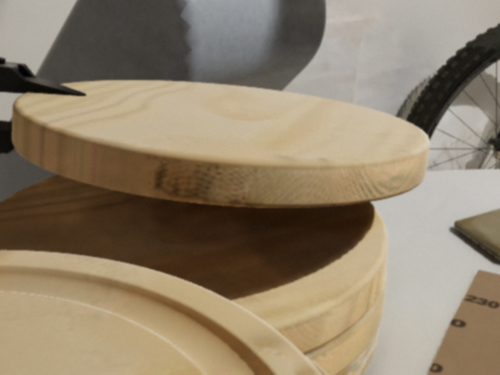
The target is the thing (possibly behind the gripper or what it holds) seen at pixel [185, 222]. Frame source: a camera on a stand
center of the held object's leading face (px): (226, 148)
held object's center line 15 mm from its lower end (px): (228, 119)
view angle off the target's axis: 64.3°
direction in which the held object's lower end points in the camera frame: [-0.11, 0.97, 0.19]
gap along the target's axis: 33.2 mm
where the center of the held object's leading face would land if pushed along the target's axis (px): (226, 206)
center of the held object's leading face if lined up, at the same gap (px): (183, 160)
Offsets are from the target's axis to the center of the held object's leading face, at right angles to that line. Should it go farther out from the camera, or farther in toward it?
Farther in toward the camera, 16.9 mm.
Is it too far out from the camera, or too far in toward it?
Too far out from the camera, 16.9 mm.
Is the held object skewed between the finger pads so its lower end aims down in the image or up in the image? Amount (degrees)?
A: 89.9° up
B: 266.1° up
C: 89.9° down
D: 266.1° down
C
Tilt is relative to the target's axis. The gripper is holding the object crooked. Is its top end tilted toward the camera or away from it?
away
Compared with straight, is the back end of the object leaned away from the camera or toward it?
Away from the camera
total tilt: 9.0°
